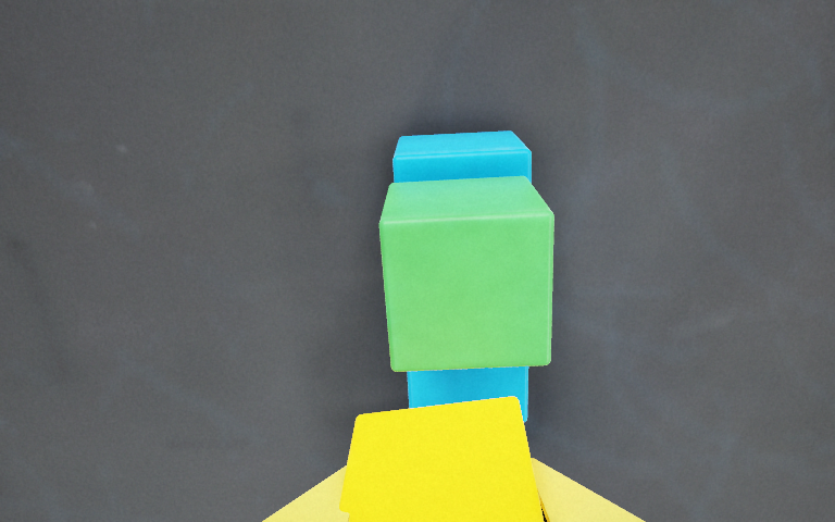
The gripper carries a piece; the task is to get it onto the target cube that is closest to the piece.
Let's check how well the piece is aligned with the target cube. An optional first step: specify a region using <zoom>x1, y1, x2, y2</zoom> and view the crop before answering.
<zoom>310, 152, 680, 522</zoom>
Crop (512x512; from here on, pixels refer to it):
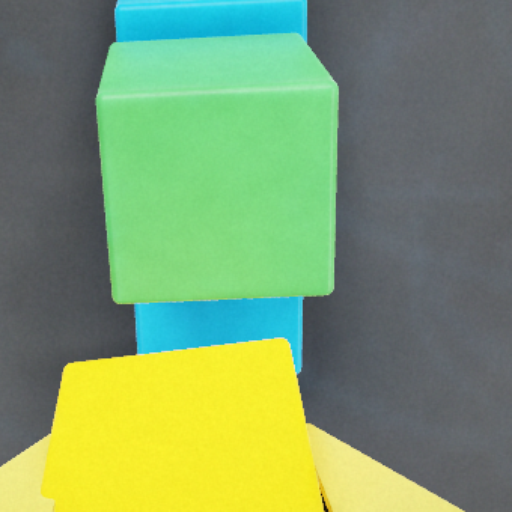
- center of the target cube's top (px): [218, 308]
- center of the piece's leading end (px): [190, 434]
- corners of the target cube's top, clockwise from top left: [129, 234], [306, 228], [302, 377], [138, 382]
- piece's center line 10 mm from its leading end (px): [192, 490]
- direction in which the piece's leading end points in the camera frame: [0.03, -0.40, 0.92]

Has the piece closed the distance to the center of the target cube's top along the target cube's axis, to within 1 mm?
no
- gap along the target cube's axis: 33.6 mm

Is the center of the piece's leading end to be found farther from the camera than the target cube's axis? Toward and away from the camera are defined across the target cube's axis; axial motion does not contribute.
no

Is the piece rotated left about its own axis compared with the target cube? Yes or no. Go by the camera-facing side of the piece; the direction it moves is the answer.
yes

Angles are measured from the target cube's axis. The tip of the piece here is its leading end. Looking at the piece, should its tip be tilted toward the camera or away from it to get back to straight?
away

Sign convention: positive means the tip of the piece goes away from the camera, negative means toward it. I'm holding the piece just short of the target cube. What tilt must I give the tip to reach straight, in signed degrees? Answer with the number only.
3.2

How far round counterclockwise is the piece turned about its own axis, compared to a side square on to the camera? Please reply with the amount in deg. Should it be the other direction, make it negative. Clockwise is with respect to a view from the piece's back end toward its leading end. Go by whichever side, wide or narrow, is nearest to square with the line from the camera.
7.6
